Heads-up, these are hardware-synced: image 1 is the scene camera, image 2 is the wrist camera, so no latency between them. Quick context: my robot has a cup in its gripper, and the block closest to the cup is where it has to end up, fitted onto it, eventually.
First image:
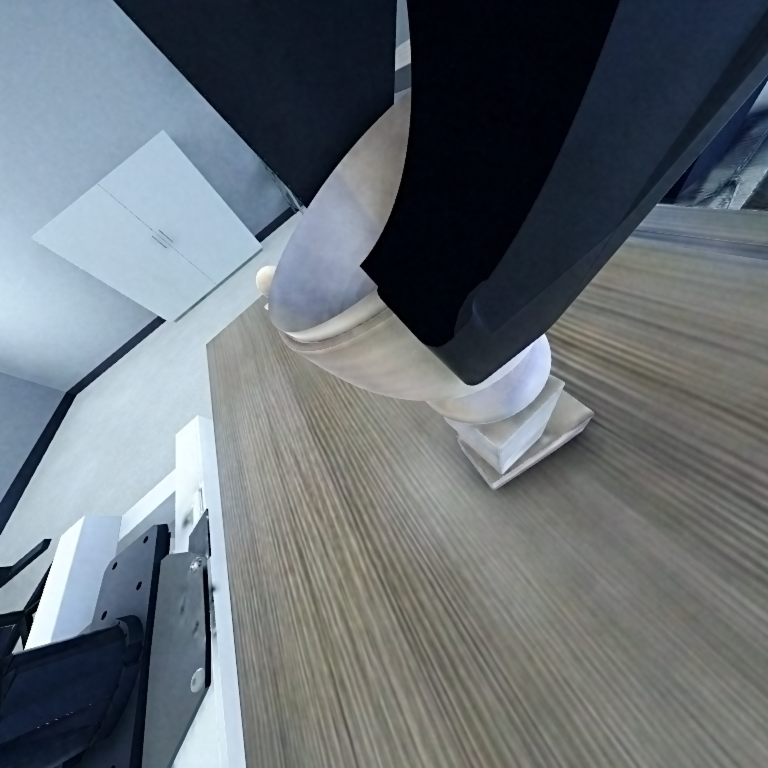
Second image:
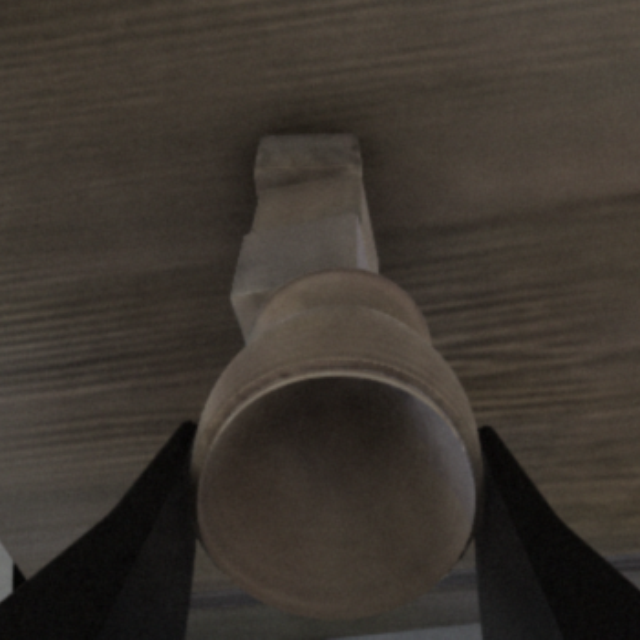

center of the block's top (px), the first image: (491, 387)
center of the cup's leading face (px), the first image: (475, 365)
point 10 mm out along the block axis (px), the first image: (490, 372)
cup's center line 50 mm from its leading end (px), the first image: (390, 248)
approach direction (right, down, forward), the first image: [0.39, 0.48, 0.78]
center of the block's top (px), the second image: (307, 338)
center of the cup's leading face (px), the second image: (338, 354)
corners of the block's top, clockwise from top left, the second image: (226, 296), (357, 273), (382, 379), (262, 397)
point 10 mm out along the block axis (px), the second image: (304, 366)
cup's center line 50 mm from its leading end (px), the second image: (335, 476)
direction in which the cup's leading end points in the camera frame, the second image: [0.00, -0.35, 0.94]
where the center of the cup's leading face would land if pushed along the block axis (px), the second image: (338, 337)
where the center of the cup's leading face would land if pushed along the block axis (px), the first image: (476, 375)

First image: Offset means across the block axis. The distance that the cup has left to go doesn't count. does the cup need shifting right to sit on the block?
yes

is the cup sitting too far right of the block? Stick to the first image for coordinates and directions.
no

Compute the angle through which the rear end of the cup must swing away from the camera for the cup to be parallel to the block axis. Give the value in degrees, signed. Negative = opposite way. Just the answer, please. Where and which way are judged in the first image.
+7

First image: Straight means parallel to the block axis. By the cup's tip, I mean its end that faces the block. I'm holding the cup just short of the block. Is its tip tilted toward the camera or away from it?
Away from the camera.

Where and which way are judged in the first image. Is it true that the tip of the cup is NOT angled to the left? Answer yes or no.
yes

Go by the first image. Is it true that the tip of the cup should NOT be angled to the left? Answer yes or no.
no

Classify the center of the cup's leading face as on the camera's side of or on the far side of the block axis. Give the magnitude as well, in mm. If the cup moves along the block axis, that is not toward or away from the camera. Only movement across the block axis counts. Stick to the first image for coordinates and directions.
far side, 5.6 mm

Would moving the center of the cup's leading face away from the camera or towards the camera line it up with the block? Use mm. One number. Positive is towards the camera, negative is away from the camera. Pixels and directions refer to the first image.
+5.6

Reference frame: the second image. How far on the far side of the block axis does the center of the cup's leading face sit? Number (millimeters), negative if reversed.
-1.0
